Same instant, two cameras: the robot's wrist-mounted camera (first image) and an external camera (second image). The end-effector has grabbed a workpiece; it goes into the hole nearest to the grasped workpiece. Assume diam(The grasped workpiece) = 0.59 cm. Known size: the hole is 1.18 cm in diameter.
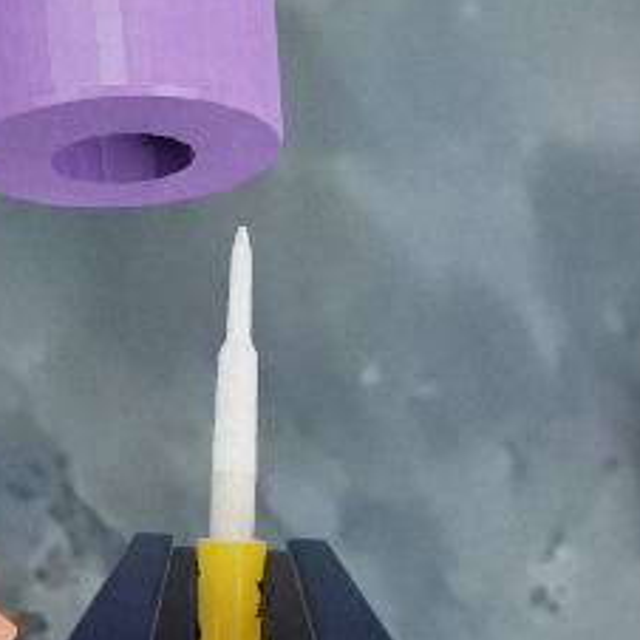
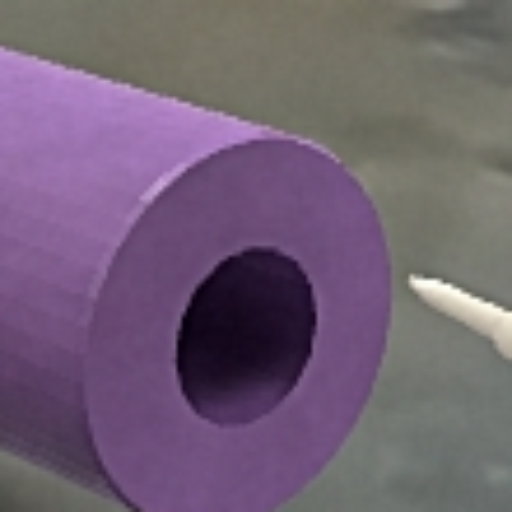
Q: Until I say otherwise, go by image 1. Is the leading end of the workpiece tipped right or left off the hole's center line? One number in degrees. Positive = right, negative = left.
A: +7
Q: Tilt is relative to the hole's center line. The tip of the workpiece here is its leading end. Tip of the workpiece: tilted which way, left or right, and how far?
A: 7° to the right
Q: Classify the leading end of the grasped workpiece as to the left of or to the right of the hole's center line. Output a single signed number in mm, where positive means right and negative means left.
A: +9.4
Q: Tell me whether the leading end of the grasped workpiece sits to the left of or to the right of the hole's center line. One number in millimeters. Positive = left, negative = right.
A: -9.4
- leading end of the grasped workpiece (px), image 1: (242, 227)
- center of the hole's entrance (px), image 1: (123, 160)
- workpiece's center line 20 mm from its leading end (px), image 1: (233, 471)
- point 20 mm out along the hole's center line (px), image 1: (146, 408)
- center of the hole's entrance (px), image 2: (248, 337)
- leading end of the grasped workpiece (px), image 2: (412, 281)
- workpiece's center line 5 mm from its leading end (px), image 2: (462, 306)
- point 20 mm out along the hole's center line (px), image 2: (475, 424)
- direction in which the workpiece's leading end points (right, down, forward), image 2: [-0.70, -0.37, 0.62]
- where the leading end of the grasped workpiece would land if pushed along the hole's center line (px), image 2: (347, 259)
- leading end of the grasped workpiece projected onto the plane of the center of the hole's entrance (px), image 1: (236, 150)
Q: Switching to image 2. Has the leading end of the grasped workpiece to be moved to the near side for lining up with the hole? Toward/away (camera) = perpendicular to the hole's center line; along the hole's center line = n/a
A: yes
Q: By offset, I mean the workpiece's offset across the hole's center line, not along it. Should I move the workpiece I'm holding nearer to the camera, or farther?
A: I should move it nearer.
